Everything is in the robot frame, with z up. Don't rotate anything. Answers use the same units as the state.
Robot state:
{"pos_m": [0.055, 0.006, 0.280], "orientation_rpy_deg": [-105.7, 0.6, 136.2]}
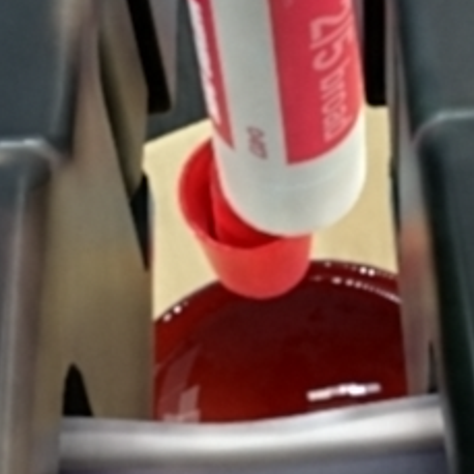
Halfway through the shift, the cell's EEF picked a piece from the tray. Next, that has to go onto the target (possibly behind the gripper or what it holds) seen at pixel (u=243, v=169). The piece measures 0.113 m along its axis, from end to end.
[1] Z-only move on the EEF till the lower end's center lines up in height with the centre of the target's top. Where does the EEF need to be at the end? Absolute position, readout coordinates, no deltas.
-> [0.055, 0.006, 0.277]
